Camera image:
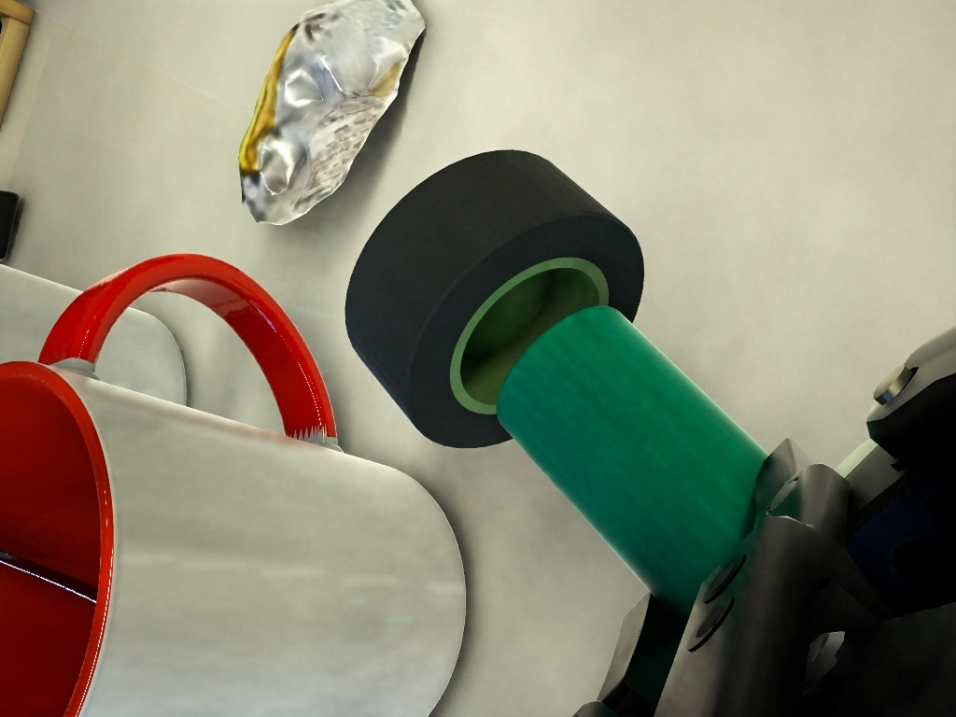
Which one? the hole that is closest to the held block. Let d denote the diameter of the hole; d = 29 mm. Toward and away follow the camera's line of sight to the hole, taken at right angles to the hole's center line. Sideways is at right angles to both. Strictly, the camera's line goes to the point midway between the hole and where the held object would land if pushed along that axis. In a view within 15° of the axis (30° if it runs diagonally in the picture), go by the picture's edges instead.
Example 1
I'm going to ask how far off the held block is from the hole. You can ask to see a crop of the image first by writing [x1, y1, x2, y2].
[400, 220, 860, 680]
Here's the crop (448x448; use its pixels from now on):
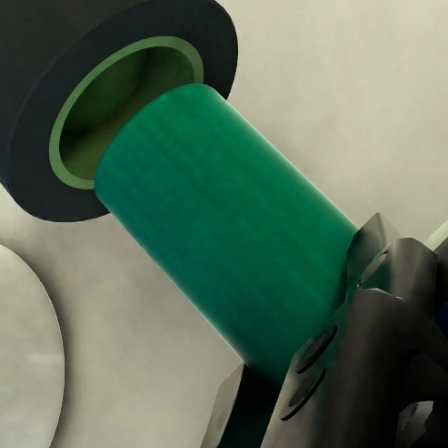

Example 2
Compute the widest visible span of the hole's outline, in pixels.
165 px

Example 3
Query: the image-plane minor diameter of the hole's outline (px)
95 px

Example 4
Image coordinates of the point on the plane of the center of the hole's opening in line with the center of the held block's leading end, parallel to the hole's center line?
(142, 129)

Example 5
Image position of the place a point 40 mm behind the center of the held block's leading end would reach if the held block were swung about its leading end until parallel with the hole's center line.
(304, 296)

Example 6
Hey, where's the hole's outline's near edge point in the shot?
(93, 79)

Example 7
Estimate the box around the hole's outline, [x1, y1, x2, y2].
[59, 46, 194, 179]

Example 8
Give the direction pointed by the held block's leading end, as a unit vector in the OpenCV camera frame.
[-0.59, -0.65, 0.49]

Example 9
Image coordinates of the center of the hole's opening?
(128, 115)

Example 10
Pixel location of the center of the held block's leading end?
(154, 143)

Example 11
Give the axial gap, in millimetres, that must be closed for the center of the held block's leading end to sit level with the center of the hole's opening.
4.0 mm

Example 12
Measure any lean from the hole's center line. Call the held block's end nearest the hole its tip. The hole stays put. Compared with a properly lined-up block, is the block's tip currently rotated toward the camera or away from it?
The tip is rotated 7.2° toward the camera.

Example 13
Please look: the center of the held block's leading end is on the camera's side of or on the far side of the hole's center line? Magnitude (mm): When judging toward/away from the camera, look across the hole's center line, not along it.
Far side, 6.1 mm

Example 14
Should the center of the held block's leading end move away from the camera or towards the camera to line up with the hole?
Towards

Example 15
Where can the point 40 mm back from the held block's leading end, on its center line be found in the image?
(310, 305)
